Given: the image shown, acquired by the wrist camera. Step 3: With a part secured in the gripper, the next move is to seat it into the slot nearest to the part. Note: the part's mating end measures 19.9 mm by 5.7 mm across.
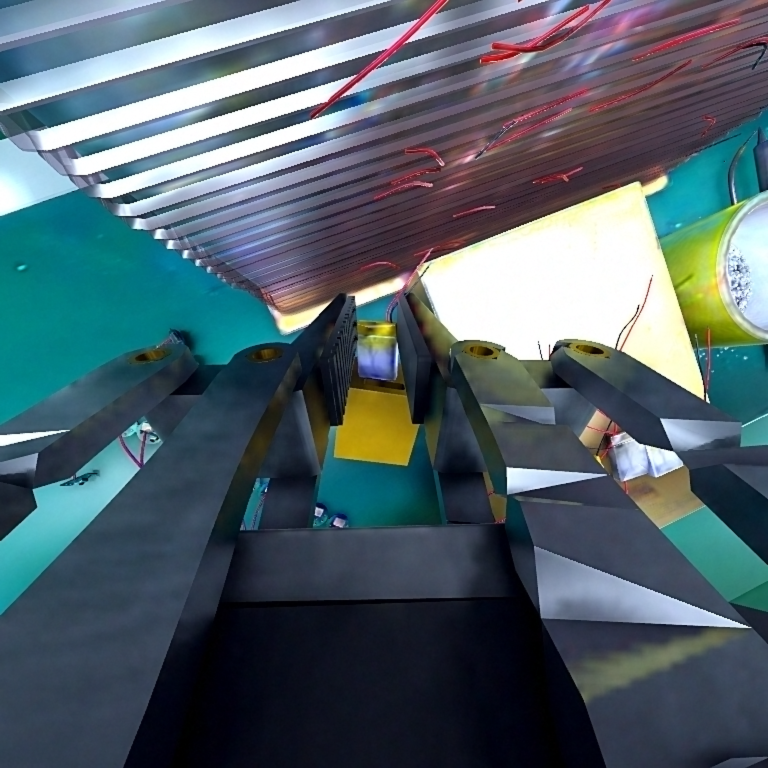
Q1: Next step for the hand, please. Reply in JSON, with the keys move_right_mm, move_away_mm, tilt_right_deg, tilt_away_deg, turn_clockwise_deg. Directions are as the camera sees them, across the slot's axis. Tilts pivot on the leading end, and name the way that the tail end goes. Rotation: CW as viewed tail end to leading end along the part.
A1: {"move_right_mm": 4.0, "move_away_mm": -3.2, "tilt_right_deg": 10, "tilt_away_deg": 2, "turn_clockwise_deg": -14}
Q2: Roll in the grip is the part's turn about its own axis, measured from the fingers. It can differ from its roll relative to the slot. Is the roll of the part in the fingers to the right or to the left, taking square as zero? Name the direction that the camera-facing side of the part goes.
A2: left
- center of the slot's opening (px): (384, 384)
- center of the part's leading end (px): (377, 377)
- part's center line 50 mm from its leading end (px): (375, 272)
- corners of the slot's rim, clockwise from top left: (364, 378), (404, 384), (405, 390), (363, 384)
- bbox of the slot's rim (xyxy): [363, 378, 405, 390]
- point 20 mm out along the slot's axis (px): (391, 347)
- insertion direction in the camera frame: [-0.17, 0.88, 0.45]
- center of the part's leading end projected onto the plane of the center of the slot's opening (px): (377, 380)
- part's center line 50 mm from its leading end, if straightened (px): (396, 273)
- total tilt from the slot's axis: 10°
